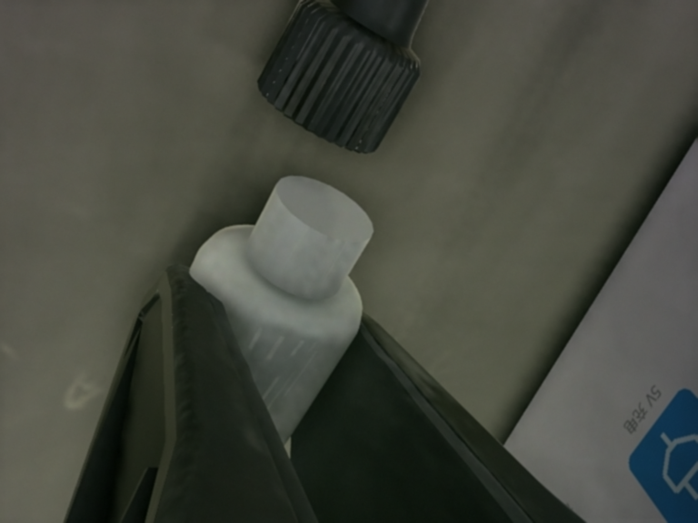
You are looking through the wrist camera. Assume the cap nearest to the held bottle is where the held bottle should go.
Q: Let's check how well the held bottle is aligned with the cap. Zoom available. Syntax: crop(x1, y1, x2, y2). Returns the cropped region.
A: crop(210, 0, 610, 400)
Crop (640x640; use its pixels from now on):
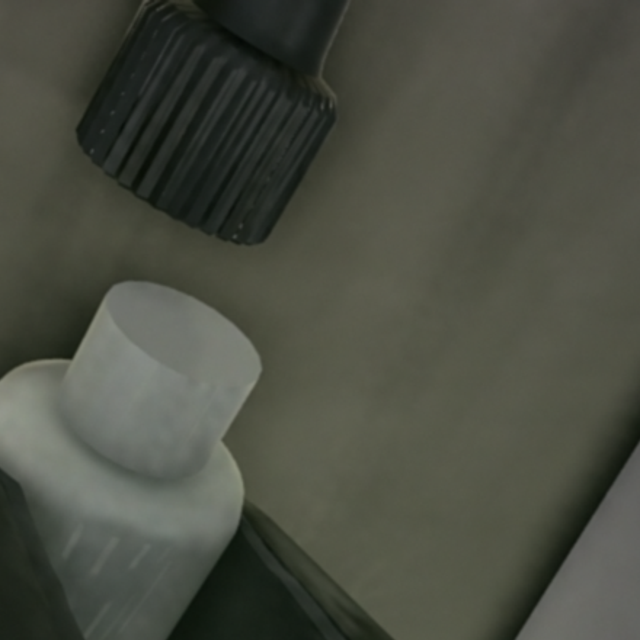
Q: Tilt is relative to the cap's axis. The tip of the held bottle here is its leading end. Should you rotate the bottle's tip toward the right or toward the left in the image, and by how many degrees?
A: Toward the right, 2°
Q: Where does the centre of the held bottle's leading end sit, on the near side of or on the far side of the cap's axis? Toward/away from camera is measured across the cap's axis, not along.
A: near side
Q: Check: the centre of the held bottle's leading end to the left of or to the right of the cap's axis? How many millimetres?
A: 6.0 mm right
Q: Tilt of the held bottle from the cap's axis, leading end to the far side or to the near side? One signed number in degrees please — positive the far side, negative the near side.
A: -6
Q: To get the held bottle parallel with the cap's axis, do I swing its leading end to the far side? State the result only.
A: yes
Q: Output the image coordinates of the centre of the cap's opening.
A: (170, 188)
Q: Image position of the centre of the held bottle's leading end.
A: (185, 332)
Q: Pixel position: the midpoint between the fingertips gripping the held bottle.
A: (109, 450)
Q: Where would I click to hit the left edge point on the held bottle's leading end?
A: (108, 290)
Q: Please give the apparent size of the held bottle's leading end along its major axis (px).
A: 172
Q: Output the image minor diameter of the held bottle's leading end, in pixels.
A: 73
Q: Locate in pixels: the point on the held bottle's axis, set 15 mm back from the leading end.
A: (96, 491)
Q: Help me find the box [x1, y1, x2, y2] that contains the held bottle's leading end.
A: [106, 281, 261, 386]
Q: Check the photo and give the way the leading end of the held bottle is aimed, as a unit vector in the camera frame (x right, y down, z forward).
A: [0.46, -0.76, -0.47]
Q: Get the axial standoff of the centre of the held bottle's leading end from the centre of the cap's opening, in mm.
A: 6.1
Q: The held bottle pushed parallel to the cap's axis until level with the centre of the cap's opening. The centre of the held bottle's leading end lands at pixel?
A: (230, 257)
